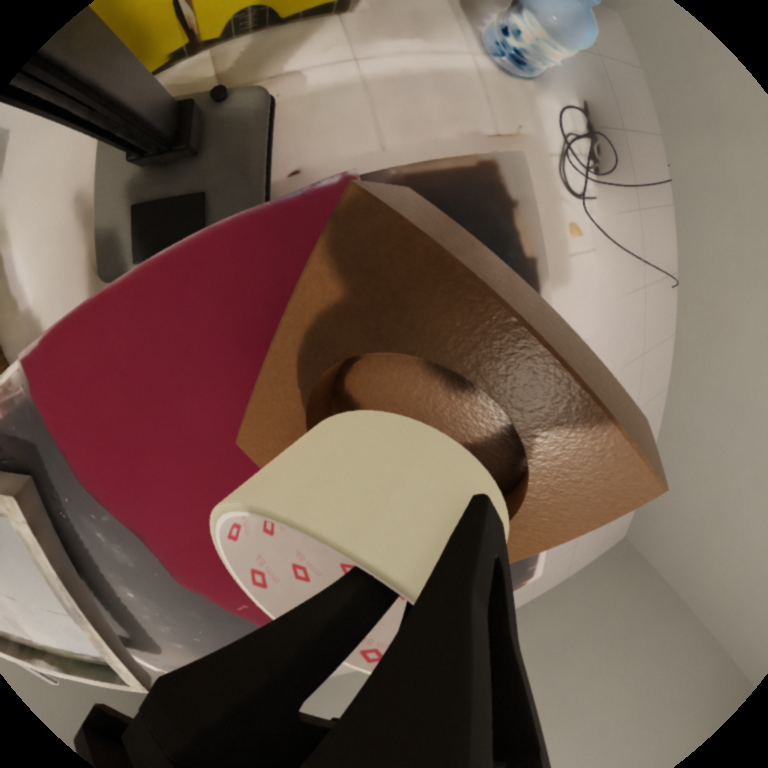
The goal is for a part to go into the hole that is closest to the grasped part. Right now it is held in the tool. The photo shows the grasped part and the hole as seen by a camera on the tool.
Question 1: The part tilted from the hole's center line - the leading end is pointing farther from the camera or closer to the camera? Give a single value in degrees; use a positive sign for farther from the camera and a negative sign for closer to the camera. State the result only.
6
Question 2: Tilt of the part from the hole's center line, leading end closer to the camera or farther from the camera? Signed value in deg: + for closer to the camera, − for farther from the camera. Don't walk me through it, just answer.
-6
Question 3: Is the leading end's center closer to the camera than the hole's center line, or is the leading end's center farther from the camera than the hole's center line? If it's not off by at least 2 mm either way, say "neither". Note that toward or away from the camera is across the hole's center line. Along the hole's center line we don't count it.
farther
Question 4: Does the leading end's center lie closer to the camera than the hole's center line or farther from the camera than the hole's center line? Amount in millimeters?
farther, 12 mm
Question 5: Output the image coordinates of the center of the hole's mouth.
[405, 466]
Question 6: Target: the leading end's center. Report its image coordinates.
[392, 513]
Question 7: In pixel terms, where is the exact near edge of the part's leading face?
[443, 432]
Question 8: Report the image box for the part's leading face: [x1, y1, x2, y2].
[298, 409, 509, 583]
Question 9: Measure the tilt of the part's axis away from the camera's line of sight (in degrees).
50 deg
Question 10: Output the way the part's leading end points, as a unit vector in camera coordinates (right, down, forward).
[0.42, -0.36, 0.83]
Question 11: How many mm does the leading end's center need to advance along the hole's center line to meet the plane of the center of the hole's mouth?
13 mm
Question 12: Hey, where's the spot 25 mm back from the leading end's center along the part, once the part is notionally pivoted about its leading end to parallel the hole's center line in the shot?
[359, 566]
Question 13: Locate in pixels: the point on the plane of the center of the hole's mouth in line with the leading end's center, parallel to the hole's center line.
[406, 489]
